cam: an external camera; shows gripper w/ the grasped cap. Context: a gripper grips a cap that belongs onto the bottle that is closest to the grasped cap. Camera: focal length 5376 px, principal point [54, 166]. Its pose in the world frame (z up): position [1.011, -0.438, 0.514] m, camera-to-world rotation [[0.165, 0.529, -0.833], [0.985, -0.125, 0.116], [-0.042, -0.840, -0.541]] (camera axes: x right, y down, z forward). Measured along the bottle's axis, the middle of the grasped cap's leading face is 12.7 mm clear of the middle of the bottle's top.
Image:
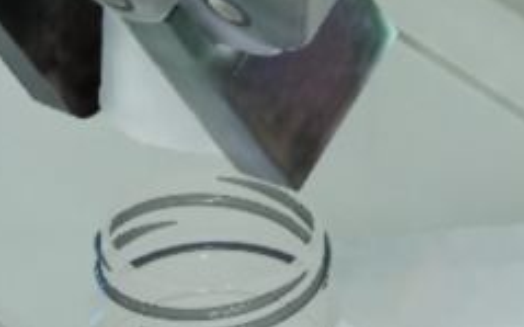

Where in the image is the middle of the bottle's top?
[211, 225]
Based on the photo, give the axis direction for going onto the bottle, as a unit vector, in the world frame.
[0.00, 0.00, -1.00]
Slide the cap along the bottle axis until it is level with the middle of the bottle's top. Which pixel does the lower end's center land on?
[223, 203]
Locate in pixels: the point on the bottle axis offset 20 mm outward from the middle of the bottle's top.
[206, 67]
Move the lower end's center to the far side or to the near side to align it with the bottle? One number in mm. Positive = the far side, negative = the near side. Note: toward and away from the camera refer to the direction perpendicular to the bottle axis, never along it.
-4
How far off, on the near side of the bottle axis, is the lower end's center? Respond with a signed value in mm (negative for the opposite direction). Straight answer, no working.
-4
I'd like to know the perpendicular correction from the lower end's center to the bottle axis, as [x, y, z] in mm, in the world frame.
[4.0, -2.1, 0.0]
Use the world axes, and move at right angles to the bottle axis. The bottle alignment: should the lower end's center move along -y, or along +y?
-y
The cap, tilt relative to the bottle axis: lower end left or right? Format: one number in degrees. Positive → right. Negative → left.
-2
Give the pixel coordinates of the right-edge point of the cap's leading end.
[341, 104]
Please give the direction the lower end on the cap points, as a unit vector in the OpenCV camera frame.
[0.00, 0.90, 0.43]
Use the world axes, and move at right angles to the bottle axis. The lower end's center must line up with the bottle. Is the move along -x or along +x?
+x
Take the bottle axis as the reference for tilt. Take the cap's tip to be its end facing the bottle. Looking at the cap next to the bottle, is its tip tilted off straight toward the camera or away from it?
Its tip is tilted off toward the camera.
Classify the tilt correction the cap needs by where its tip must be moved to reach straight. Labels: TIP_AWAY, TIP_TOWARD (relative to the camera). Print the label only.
TIP_AWAY
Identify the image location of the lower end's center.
[220, 104]
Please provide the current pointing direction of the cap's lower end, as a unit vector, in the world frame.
[0.12, -0.06, -0.99]
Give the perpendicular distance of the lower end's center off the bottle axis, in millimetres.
5 mm
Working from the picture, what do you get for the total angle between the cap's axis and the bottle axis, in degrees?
8°
